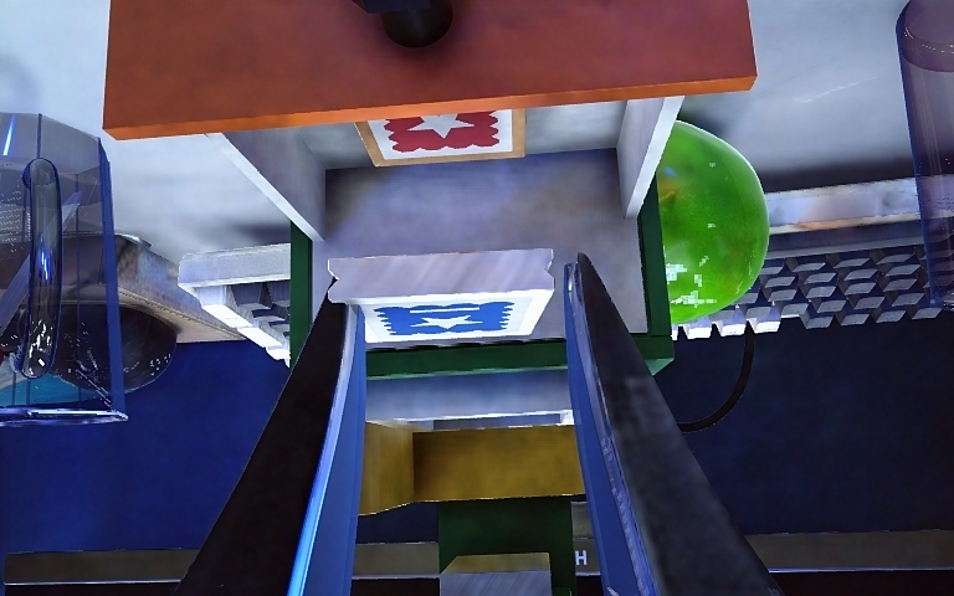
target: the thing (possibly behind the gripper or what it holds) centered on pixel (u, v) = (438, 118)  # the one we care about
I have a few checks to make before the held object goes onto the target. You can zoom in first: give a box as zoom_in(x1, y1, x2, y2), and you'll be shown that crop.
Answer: zoom_in(90, 0, 620, 530)
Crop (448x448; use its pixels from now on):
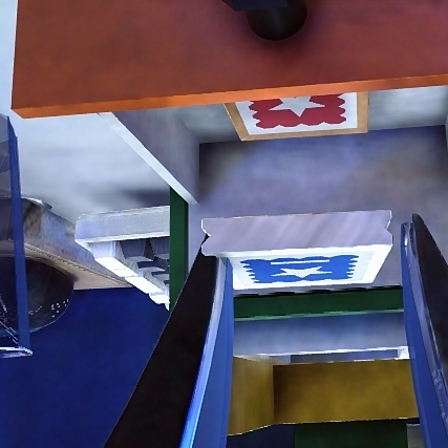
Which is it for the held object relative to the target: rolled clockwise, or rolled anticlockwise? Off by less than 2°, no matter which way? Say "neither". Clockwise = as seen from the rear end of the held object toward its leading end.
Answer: Clockwise
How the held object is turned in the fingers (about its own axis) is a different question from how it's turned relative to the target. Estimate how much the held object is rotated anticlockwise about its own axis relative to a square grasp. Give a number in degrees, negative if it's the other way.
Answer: -1
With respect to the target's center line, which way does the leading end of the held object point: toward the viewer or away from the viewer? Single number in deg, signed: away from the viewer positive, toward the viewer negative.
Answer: -1
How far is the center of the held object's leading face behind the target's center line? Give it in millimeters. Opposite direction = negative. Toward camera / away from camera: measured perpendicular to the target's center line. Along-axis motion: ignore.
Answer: -5
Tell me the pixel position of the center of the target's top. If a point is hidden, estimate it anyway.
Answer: (294, 100)
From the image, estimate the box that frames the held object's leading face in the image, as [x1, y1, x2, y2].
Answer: [201, 209, 391, 263]
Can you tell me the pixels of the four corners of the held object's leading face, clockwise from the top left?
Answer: (201, 218), (391, 209), (371, 256), (233, 263)
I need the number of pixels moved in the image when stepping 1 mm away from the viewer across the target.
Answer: 2.1
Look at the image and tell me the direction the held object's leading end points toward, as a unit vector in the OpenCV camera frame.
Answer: [-0.05, -0.98, 0.20]
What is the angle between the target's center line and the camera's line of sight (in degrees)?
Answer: 64°
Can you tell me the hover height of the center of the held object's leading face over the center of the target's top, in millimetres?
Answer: 32 mm
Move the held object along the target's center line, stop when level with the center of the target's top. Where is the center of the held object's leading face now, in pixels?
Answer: (294, 89)
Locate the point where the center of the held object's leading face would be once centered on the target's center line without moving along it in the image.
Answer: (300, 246)
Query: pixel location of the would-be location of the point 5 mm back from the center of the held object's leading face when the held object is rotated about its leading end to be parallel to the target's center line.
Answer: (301, 265)
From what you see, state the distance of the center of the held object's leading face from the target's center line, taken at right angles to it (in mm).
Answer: 5 mm
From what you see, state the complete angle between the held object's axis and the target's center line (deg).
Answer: 1°
